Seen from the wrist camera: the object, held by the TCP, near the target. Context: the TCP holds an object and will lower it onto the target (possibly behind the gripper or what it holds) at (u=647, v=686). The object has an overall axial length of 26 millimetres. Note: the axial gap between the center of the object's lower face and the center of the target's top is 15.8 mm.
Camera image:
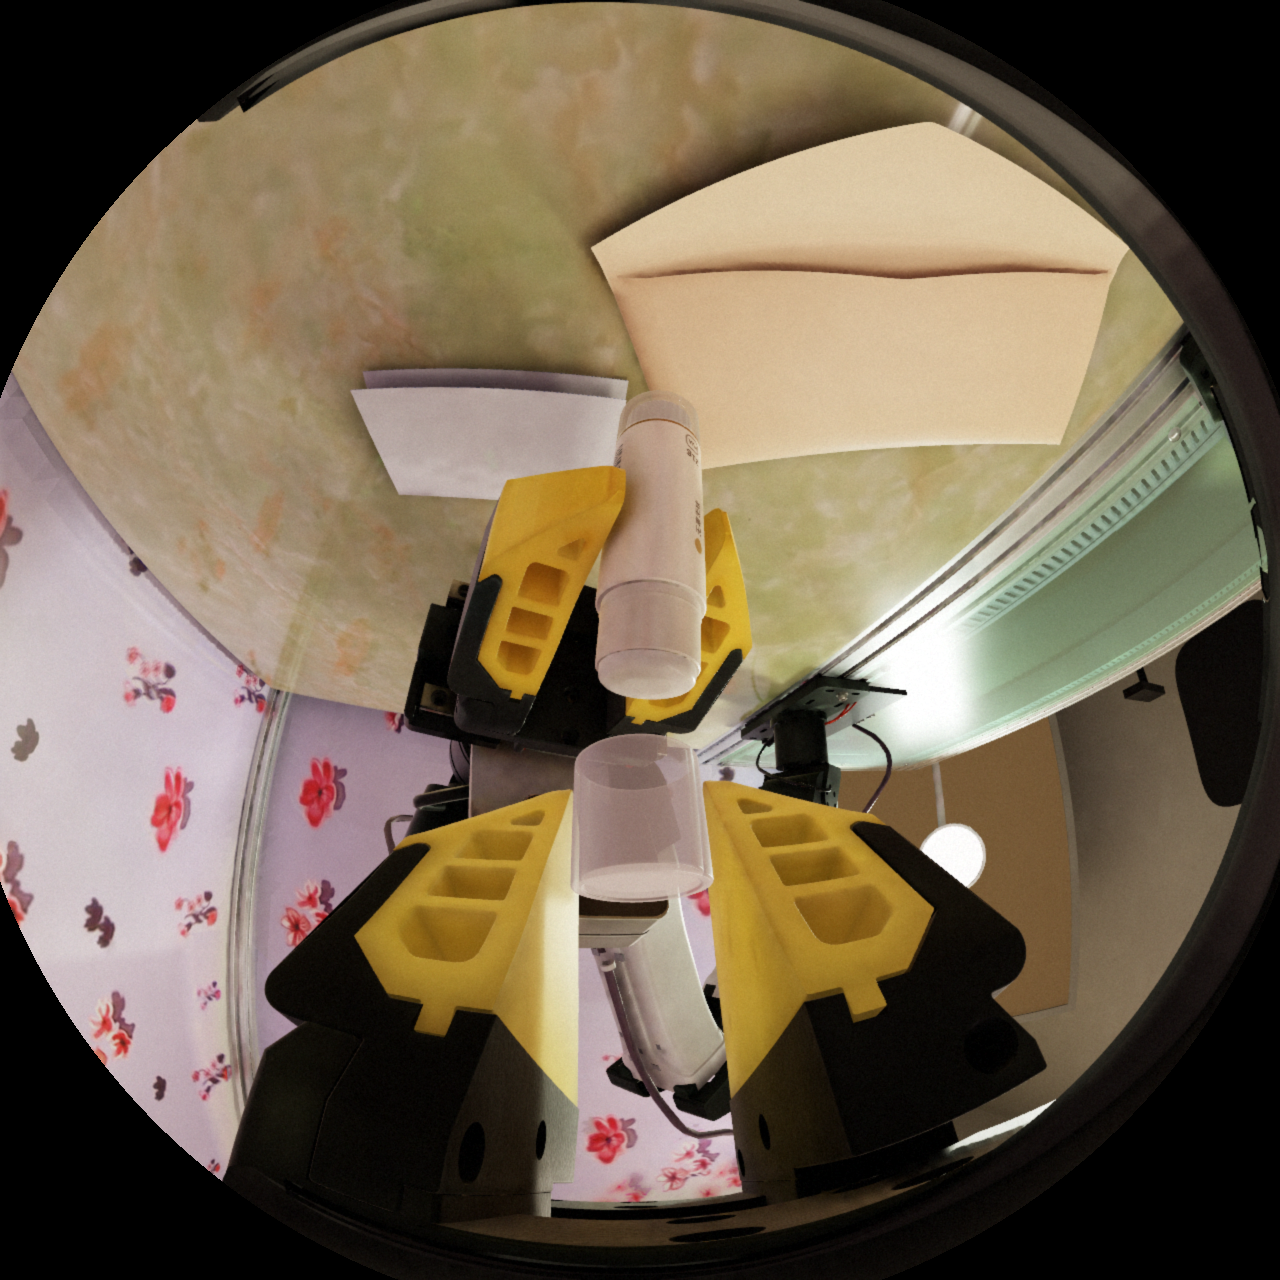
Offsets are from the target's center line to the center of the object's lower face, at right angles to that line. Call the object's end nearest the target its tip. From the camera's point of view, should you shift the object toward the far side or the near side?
The near side

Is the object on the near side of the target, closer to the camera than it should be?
No

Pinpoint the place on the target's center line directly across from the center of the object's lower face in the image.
[645, 760]

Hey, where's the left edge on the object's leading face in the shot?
[575, 766]

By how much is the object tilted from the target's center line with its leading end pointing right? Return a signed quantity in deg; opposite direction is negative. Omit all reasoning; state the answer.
-4.2

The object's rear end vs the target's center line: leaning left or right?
right

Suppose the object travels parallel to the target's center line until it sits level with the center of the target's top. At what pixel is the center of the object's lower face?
[639, 693]

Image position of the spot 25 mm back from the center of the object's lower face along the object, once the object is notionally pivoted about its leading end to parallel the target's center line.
[632, 886]

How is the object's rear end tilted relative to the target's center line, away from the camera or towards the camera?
towards

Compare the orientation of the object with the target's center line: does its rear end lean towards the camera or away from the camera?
towards

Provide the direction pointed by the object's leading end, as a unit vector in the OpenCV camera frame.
[-0.04, -0.73, 0.69]

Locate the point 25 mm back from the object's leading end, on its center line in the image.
[642, 882]

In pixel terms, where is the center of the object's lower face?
[636, 765]

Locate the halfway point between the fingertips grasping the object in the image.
[639, 805]
